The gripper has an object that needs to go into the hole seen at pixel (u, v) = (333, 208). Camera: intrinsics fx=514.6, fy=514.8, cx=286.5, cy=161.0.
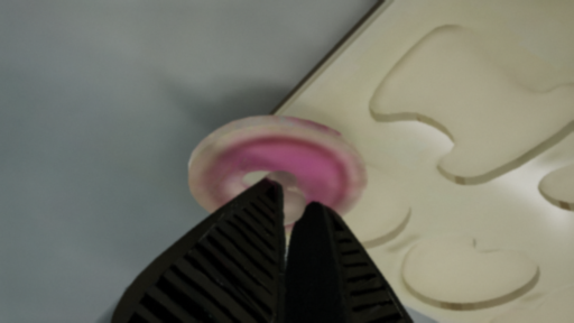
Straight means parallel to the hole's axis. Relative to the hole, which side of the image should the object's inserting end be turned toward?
Right

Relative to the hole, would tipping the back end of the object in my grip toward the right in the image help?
No

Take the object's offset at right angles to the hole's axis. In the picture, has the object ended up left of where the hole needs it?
Yes

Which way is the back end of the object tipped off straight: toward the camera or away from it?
The back end is tipped away from the camera.

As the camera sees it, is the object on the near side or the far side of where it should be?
the near side

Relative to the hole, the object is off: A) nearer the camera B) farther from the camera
A
